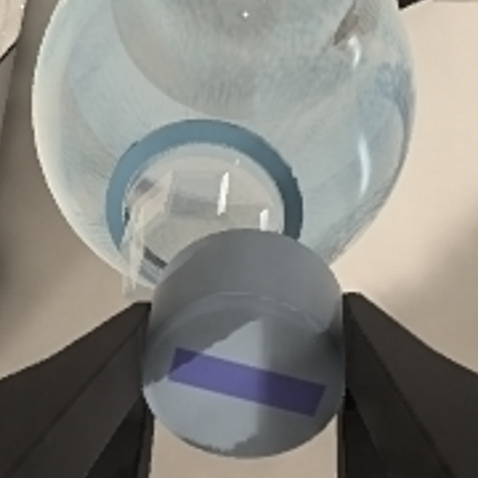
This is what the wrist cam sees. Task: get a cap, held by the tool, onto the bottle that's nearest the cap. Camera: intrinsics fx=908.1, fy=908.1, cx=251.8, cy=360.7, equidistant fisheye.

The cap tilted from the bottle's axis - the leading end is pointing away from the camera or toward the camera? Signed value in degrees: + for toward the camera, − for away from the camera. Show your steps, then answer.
If it were straight, the cap would be seen about 34° from end-on
It's seen about 33° from end-on
Its tail end leans 34 - 33 = 1° toward the camera, so its leading end points away from the camera
So: -1
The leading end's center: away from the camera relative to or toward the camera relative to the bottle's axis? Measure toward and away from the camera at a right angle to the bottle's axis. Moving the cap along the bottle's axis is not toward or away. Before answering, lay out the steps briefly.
Leading end at x=248, y=314, bottle at x=192, y=274
Gap along the axis ≈ 2.9 mm
Pushed straight on, it lands at x=248, y=303
Its miss has a component of 22.1 px away from the camera
Scale that way ≈ 5.64 px/mm
Offset = 22.1 / 5.64 = 3.9 mm
So: away
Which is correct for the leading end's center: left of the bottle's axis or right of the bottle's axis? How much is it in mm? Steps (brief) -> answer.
Leading end at x=248, y=314, bottle at x=192, y=274
Gap along the axis ≈ 2.9 mm
Pushed straight on, it lands at x=248, y=303
Its miss has a component of 59.7 px right
Scale that way ≈ 6.72 px/mm
Offset = 59.7 / 6.72 = 8.9 mm
So: 8.9 mm right
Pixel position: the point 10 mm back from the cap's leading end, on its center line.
x=245, y=353
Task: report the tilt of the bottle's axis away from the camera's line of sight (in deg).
32
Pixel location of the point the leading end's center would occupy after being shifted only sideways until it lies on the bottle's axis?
x=190, y=284
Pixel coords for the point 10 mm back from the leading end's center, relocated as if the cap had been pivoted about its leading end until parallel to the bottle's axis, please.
x=244, y=355
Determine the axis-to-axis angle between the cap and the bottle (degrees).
1
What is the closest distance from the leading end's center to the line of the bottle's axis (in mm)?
9.7
